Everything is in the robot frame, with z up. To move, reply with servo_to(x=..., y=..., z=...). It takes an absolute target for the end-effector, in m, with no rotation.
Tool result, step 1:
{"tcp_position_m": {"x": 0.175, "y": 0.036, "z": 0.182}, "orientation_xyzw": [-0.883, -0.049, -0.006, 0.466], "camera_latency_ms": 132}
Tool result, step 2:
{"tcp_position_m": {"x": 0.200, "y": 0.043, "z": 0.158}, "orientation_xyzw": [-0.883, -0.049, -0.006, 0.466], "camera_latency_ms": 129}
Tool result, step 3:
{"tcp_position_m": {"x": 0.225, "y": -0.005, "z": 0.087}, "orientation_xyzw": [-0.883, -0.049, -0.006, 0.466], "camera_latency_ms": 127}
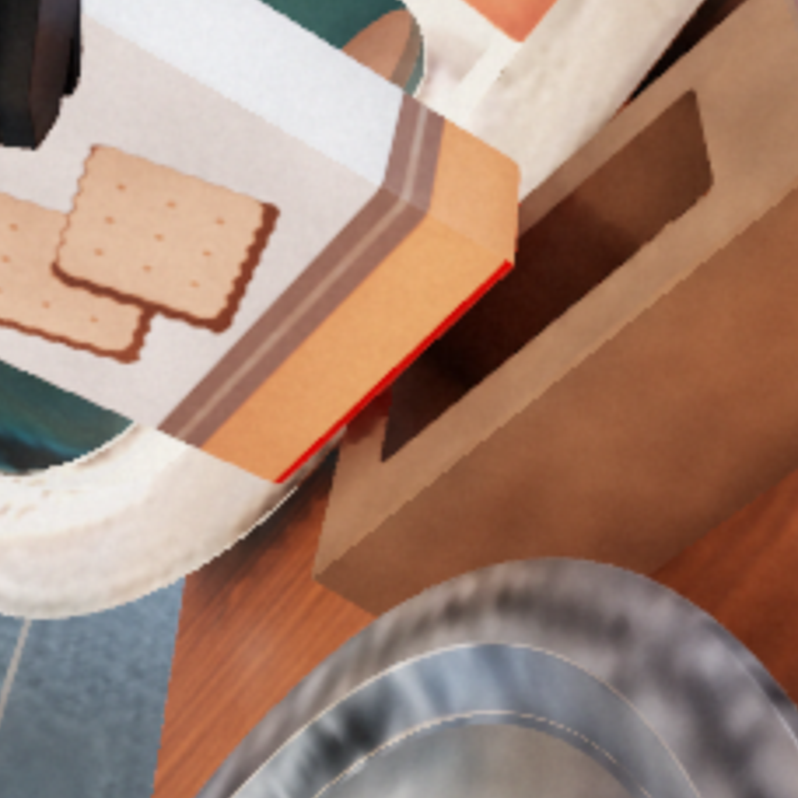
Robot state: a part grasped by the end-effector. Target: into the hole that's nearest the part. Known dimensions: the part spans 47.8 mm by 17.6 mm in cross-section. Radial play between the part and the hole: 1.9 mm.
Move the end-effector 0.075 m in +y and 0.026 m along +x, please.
servo_to(x=0.251, y=0.070, z=0.087)
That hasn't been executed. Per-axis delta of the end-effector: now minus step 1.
{"x": 0.050, "y": -0.041, "z": -0.095}
